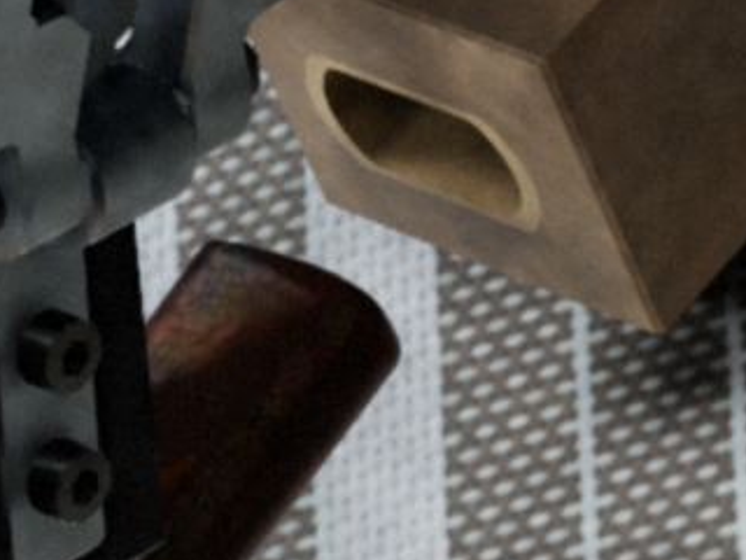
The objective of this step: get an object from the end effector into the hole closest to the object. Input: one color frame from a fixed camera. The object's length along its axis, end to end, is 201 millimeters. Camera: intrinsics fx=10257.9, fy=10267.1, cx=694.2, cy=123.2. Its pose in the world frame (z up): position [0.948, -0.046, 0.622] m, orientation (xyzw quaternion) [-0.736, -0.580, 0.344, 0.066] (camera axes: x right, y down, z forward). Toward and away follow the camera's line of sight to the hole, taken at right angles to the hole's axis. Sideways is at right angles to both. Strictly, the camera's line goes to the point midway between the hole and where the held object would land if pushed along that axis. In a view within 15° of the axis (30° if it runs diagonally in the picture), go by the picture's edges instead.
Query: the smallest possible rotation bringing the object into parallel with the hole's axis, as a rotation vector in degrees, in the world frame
[-2, -4, -3]
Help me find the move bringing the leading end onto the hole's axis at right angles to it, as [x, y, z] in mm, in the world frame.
[2.6, 6.2, 8.2]
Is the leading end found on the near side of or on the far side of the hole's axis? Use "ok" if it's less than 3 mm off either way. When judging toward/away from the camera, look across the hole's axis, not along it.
far side
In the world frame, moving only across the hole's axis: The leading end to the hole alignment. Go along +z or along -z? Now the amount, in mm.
+z, 8.2 mm
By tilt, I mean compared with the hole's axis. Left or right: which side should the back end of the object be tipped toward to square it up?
Left
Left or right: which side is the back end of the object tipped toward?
Right
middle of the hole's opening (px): (422, 143)
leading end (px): (317, 281)
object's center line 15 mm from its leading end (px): (205, 433)
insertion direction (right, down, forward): [0.60, -0.68, 0.42]
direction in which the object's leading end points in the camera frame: [0.54, -0.74, 0.41]
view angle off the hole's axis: 66°
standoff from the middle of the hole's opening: 9.3 mm
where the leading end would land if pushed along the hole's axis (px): (394, 195)
